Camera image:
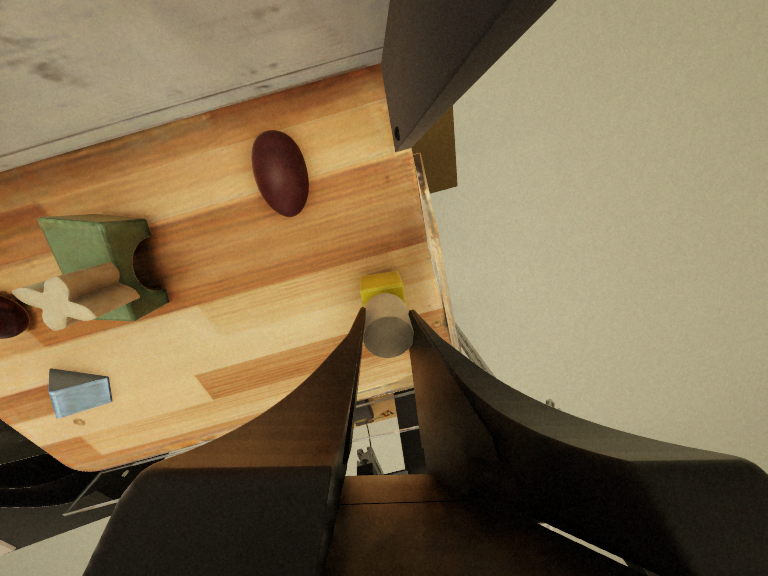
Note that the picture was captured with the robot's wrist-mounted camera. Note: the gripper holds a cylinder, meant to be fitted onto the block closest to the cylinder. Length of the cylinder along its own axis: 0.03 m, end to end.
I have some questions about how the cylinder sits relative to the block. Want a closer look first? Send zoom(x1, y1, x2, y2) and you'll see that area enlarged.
zoom(340, 260, 440, 360)
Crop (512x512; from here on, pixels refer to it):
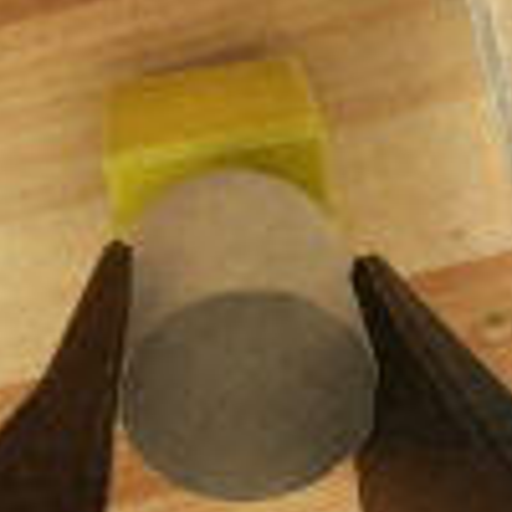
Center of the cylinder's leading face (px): (230, 266)
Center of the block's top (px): (228, 236)
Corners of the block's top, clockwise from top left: (100, 161), (322, 121), (347, 306), (140, 344)
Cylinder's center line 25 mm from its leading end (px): (245, 375)
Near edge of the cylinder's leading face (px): (211, 168)
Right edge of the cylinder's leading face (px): (338, 246)
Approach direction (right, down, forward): [-0.09, -0.38, 0.92]
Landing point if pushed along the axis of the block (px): (228, 257)

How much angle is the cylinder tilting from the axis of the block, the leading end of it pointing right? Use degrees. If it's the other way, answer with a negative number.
1.5

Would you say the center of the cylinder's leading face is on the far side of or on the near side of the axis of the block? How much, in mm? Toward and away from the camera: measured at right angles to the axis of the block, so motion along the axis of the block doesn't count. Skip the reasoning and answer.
Far side, 3 mm

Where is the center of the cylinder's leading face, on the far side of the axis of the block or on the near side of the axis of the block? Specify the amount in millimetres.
Far side, 3 mm
